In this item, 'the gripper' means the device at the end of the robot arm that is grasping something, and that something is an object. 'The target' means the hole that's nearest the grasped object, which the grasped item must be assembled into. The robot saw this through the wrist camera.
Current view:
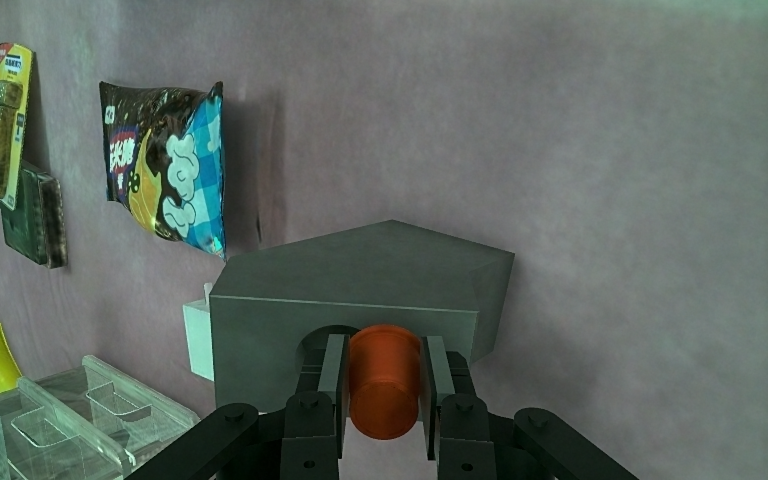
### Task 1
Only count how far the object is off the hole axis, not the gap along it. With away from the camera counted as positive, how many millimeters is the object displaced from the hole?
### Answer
-6 mm
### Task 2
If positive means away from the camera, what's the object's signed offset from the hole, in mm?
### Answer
-6 mm
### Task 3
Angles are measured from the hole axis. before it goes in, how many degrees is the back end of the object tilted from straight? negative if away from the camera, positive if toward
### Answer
+6°
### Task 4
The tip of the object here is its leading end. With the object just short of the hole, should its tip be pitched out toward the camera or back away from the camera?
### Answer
Out toward the camera
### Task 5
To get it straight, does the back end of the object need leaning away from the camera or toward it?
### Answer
Away from the camera
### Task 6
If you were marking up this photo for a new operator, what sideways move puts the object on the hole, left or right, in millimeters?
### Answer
Left, 16 mm
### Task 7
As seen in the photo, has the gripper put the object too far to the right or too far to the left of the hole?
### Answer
It has put it too far to the right.
